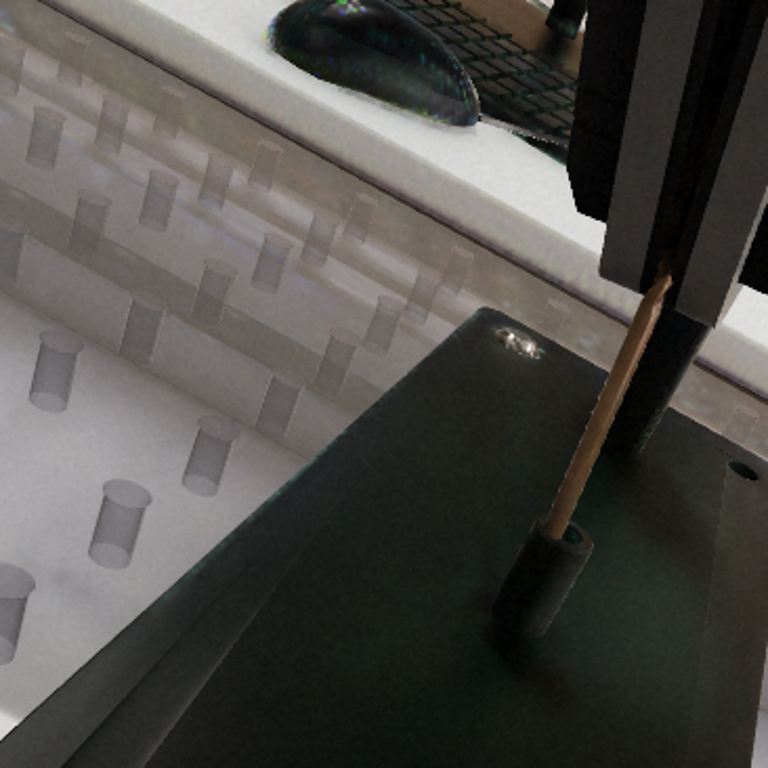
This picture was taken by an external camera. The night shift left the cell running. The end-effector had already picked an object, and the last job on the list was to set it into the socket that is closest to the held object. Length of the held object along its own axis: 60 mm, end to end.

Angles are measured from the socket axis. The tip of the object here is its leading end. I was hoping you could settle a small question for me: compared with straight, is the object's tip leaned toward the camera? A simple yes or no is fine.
Yes
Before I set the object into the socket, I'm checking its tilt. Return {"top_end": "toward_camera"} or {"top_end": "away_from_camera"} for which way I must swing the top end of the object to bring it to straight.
{"top_end": "toward_camera"}
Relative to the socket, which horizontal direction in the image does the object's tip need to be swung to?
Left
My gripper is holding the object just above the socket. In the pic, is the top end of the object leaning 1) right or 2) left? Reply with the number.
2
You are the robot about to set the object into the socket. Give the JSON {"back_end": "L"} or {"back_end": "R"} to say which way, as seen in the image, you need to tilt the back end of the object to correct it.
{"back_end": "R"}
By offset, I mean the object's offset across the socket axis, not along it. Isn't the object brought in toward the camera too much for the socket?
Yes
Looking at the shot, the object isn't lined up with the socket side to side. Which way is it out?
Left
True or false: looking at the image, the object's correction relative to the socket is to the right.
True
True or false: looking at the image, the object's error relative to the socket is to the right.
False
